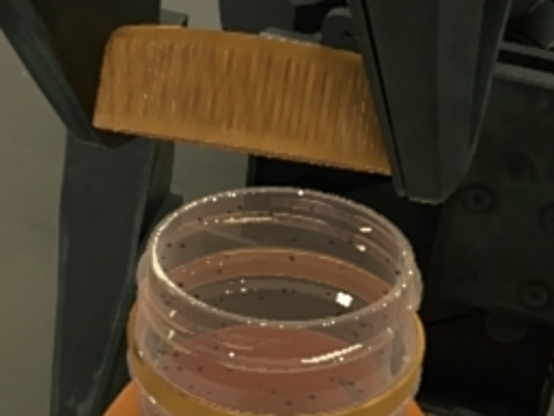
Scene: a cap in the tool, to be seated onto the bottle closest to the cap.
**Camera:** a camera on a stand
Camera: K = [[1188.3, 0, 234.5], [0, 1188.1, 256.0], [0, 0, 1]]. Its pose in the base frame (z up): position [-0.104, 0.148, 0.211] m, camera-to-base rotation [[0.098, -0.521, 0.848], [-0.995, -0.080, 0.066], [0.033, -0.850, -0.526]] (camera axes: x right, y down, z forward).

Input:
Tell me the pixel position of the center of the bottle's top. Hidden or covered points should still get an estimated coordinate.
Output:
[280, 250]
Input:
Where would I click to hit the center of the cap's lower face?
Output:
[256, 151]
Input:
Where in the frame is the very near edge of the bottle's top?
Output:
[278, 327]
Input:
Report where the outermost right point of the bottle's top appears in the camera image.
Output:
[415, 257]
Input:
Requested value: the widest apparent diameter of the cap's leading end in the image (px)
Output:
329 px
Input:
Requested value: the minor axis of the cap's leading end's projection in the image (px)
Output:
6 px
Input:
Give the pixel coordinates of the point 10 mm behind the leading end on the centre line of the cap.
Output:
[269, 71]
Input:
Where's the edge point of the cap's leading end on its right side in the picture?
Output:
[418, 177]
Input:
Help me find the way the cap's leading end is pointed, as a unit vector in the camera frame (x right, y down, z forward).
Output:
[-0.15, 0.99, 0.07]
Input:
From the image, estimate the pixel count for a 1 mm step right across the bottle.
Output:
7.8
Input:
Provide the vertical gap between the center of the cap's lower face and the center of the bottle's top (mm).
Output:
13.5 mm
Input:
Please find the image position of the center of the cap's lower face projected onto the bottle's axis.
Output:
[286, 156]
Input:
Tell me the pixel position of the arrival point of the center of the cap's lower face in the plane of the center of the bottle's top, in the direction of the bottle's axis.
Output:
[251, 245]
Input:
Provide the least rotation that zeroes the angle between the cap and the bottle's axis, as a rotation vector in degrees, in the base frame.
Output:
[-5, -28, 0]
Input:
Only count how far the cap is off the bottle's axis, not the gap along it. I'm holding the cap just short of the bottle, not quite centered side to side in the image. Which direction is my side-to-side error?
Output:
Leftward.
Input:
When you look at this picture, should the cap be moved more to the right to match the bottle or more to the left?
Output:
right
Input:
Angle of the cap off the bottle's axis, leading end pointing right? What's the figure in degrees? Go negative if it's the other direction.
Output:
-5.9
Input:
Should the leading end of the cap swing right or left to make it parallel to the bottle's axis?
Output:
Right
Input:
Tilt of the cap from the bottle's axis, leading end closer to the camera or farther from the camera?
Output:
Closer
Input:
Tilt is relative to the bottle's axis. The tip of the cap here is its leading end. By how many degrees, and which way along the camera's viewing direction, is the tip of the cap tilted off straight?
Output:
27.7° toward the camera
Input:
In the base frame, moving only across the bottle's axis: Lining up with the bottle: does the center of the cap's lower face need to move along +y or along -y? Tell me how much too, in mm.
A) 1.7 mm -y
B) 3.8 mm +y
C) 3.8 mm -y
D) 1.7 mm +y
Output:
C
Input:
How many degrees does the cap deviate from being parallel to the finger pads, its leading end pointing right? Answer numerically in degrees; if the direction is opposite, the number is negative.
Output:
0.0
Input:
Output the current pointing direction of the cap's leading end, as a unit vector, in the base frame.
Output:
[-0.47, 0.08, -0.88]
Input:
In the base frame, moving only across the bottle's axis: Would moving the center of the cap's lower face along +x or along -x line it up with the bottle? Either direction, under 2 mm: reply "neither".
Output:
neither
